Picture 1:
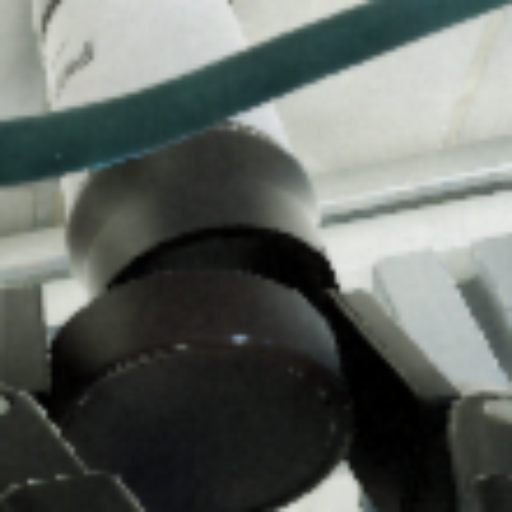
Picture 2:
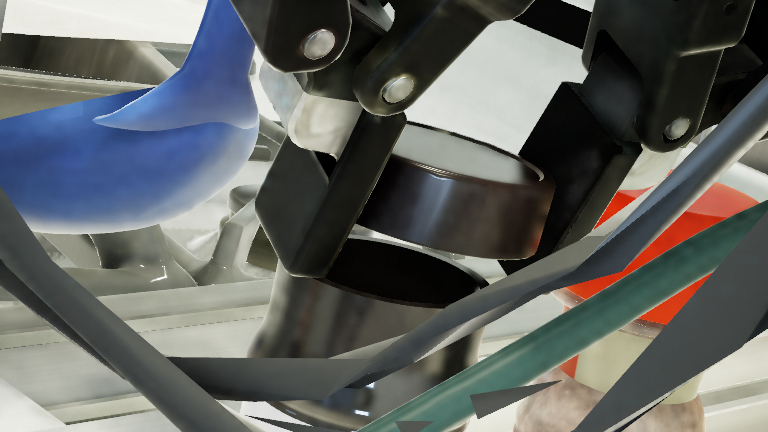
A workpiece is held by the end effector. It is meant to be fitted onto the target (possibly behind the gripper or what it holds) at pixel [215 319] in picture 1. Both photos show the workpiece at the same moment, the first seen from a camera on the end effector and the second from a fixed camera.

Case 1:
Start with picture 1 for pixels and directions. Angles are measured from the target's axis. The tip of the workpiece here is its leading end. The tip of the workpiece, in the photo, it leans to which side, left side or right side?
right
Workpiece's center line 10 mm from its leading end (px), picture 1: x=195, y=423
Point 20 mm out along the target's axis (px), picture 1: x=244, y=418
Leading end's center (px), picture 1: x=187, y=372
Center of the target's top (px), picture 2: x=387, y=268
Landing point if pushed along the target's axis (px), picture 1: x=176, y=328
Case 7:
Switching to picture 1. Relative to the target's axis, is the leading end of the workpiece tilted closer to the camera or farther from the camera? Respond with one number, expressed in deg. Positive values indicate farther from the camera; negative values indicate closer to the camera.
1
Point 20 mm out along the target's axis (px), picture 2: x=409, y=165
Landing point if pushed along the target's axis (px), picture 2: x=409, y=265
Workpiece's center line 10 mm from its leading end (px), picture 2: x=434, y=167
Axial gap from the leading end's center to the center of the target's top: 9.4 mm
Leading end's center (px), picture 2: x=419, y=218
